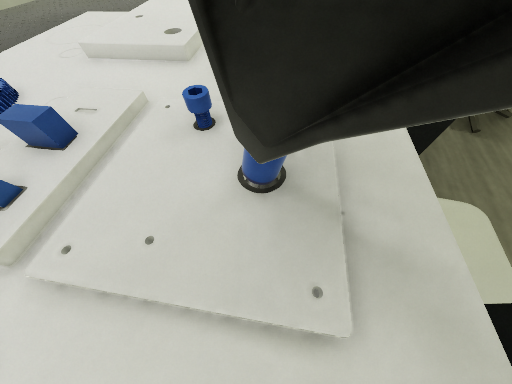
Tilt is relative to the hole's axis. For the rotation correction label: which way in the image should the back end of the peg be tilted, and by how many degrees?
Left, 9.6°

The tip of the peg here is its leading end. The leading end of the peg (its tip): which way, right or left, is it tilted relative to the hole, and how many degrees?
Left, 9.6°

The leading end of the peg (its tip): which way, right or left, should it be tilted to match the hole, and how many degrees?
Right, 9.6°

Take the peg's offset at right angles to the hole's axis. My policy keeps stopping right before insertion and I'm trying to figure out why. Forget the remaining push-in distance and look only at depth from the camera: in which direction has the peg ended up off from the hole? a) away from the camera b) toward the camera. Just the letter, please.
b

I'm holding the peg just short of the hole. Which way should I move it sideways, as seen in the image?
Right.

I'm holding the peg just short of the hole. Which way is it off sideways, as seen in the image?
Left.

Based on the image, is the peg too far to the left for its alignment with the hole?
Yes

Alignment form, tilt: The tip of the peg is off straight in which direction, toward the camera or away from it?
The tip is off straight by 7.4° away from the camera.
